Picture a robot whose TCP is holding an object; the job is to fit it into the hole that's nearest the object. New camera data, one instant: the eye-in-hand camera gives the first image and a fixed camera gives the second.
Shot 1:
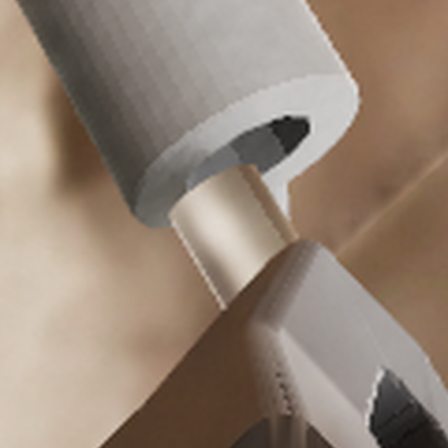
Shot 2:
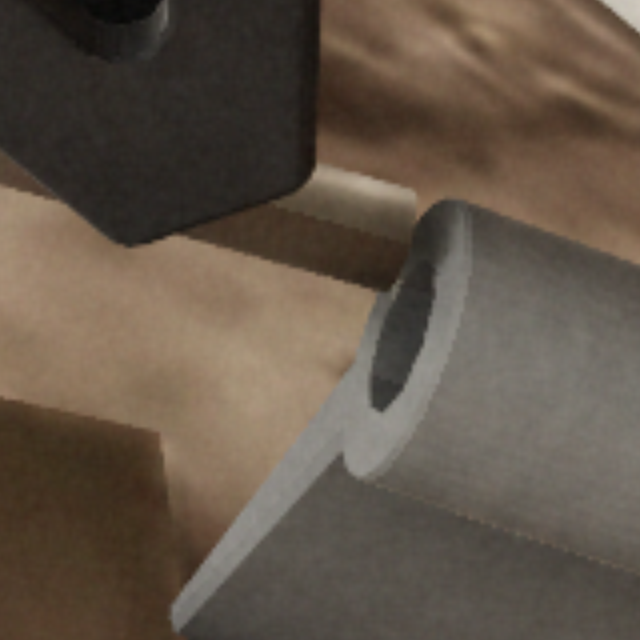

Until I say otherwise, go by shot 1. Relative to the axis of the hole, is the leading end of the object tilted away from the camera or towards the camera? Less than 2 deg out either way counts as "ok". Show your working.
If it were straight, the object would be seen about 70° from end-on
It's seen about 74° from end-on
Its rear end leans 74 - 70 = 4° away from the camera, so its leading end points towards the camera
Answer: Towards
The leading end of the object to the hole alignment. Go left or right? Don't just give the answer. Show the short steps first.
Leading end at (212,192), hole at (248,157)
Gap along the axis ≈ 2.8 mm
Pushed straight in, it lands at (195,163)
Its miss has a component of 49.0 px left
Scale that way ≈ 12.52 px/mm
Offset = 49.0 / 12.52 = 3.9 mm
Answer: Right
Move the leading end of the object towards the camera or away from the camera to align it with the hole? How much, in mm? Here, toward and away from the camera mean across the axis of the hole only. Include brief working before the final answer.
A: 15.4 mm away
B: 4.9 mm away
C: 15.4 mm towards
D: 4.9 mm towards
Shot 1: leading end at (212,192), hole at (248,157)
Shot 2: leading end at (397,241), hole at (401,336)
Let g be the gap along the axis, d the offset away from shot 1's camera, and s the offset to the right in shot 1
s ≈ -3.9 mm
In shot 1 it looks 1.0 mm out along the axis: 0.94 g + 0.34 d = 1.0
In shot 2 it looks -6.2 mm across the axis (down is positive): 0.67 d + 0.74 s = -6.2
Solving: g = 2.9 mm, d = -4.9 mm
Answer: B
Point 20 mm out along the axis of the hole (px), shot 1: (369,367)
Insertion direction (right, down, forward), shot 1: [-0.48, -0.78, 0.40]
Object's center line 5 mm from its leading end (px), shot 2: (330,222)
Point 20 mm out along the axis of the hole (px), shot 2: (137,243)
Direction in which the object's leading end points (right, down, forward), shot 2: [0.93, 0.28, 0.22]
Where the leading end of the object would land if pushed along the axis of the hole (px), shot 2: (434,254)
